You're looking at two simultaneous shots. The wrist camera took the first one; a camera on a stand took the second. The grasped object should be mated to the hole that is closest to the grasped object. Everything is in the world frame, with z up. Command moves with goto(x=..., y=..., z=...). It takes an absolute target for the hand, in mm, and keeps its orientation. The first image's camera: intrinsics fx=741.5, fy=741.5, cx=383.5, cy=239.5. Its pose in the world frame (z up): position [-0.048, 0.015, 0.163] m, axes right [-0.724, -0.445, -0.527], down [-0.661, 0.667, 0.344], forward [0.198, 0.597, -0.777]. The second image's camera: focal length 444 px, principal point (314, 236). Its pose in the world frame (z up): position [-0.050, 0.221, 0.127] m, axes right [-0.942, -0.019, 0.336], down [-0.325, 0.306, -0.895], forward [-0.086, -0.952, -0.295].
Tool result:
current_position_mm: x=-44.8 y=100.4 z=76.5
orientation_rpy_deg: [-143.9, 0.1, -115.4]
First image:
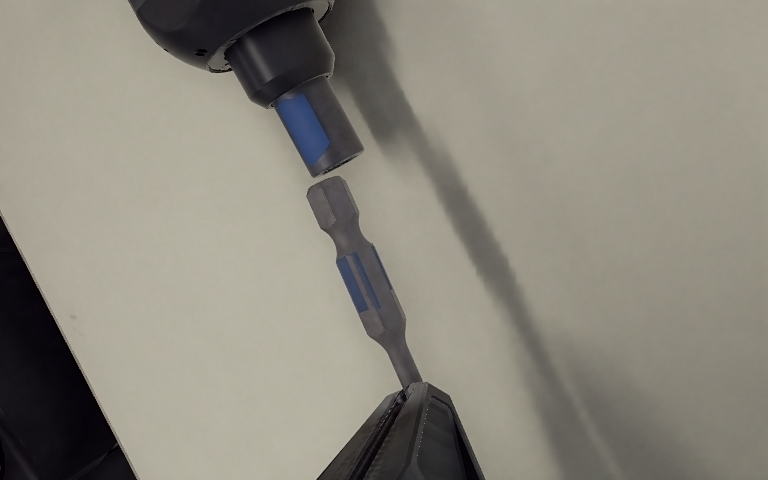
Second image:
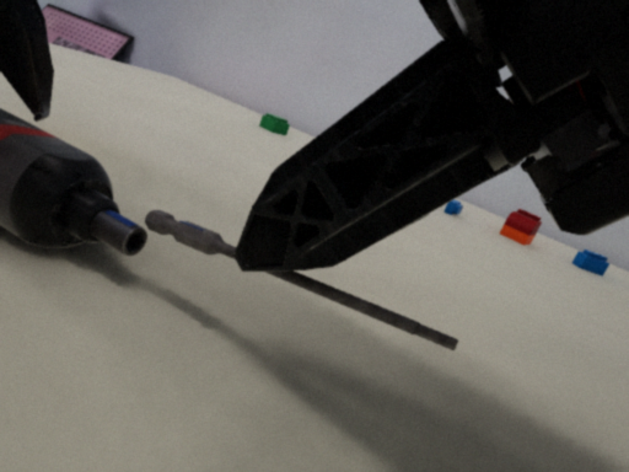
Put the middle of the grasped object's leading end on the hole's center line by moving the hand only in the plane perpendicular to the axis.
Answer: goto(x=-43.8, y=102.8, z=67.6)
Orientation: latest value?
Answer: [-143.9, 0.1, -115.4]
